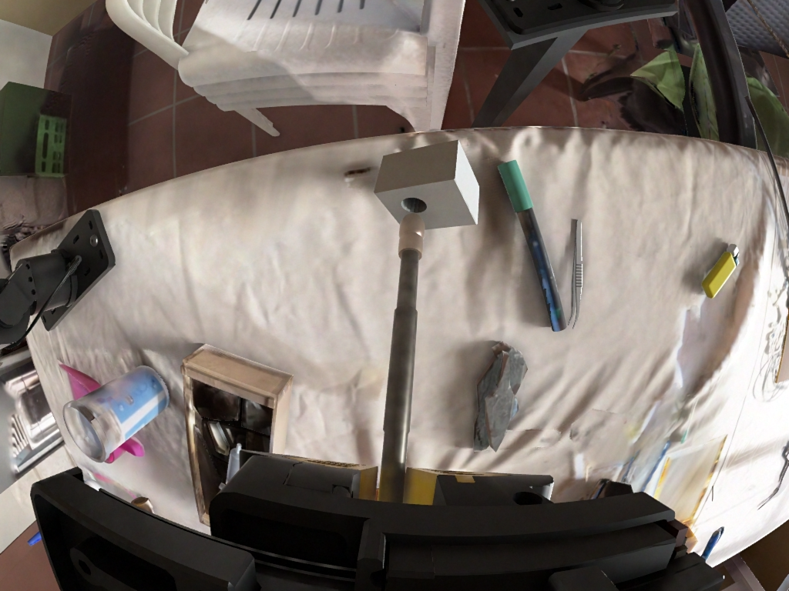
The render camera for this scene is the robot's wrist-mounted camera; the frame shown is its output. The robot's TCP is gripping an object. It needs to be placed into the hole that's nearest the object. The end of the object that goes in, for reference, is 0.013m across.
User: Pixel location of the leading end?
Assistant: (412, 218)
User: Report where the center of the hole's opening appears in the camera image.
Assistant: (414, 205)
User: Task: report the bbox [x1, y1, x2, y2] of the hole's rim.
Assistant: [401, 197, 426, 212]
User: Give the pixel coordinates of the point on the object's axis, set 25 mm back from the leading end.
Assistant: (410, 254)
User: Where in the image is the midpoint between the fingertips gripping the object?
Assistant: (391, 485)
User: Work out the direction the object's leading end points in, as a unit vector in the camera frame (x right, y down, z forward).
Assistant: [0.08, -0.84, 0.53]
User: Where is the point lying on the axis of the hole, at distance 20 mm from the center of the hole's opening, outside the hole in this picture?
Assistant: (408, 236)
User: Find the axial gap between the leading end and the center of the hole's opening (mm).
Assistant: 6.6
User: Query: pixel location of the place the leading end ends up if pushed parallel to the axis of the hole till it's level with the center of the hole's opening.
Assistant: (414, 208)
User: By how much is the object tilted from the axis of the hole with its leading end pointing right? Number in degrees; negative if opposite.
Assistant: -4
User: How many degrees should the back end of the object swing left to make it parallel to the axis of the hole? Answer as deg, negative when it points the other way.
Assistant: 4
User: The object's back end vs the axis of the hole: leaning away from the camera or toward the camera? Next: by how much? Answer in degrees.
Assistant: 11 degrees toward
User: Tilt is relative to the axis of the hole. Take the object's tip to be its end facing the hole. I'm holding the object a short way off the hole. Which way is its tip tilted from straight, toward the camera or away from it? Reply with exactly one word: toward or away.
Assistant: away
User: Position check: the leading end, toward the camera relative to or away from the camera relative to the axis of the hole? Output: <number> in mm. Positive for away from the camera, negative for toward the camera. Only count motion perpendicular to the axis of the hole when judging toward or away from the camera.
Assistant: 2.9
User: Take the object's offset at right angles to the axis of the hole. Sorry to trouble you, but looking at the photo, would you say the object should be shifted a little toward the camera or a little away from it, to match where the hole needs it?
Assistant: toward
